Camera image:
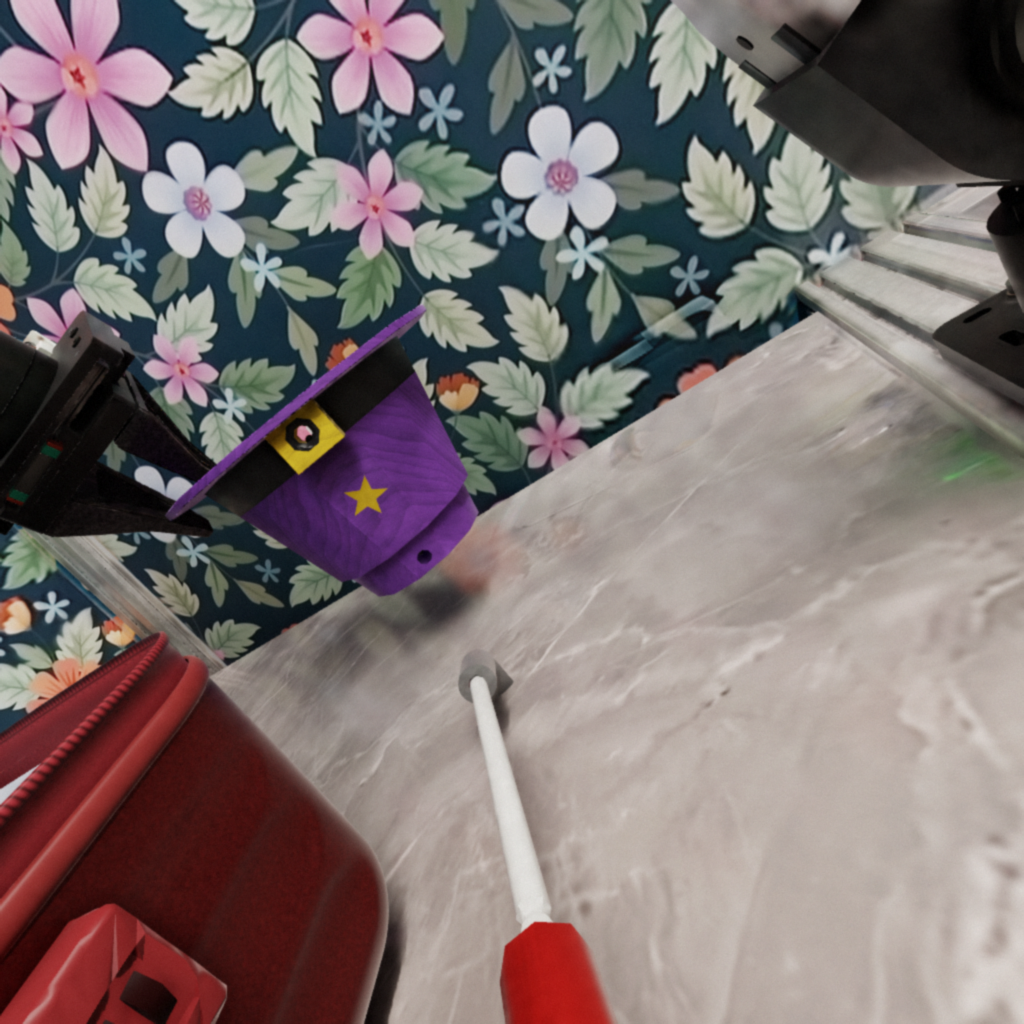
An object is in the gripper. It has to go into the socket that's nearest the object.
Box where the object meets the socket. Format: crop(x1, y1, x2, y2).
crop(420, 610, 520, 710)
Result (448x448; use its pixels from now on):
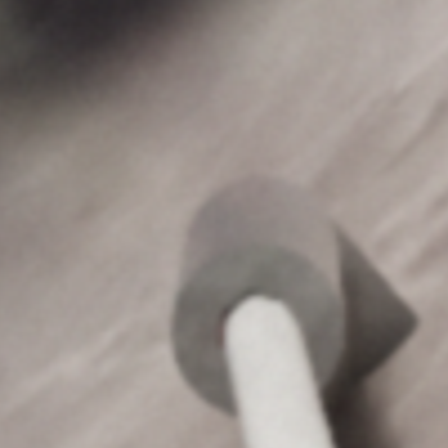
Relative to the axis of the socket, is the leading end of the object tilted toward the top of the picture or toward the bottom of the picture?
Up
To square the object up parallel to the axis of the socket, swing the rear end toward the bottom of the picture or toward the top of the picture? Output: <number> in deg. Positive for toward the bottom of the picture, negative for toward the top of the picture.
-5
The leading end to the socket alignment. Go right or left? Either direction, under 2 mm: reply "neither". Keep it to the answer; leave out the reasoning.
neither
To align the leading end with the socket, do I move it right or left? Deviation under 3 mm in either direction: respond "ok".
ok
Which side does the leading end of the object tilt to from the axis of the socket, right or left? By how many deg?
5 deg left
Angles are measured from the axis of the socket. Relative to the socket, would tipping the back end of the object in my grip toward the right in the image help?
No
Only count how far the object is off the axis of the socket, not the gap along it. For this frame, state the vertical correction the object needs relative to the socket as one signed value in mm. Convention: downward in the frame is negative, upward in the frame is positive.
-2.6 mm
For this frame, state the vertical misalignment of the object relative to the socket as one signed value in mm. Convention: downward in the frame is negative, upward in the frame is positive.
+2.6 mm
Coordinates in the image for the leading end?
[254, 306]
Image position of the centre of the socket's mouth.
[257, 332]
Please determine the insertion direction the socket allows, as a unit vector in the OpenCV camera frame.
[-0.04, 0.05, 1.00]
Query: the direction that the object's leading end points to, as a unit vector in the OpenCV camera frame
[-0.13, -0.04, 0.99]
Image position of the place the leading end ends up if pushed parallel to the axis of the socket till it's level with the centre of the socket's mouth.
[254, 302]
